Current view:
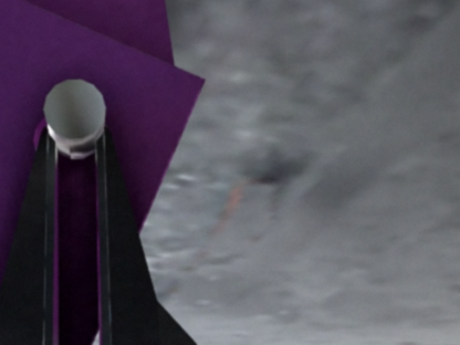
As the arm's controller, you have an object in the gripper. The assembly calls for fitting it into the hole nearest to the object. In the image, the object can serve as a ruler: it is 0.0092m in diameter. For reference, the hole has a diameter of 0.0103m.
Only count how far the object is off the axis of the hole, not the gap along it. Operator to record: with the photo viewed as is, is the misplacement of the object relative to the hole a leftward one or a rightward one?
Rightward
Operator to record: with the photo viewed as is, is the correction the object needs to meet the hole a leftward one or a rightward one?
Leftward
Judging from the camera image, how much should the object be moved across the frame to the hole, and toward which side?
2 mm toward the left
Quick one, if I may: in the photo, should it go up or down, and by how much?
Down, 1 mm
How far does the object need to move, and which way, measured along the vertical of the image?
1 mm toward the bottom
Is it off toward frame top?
Yes
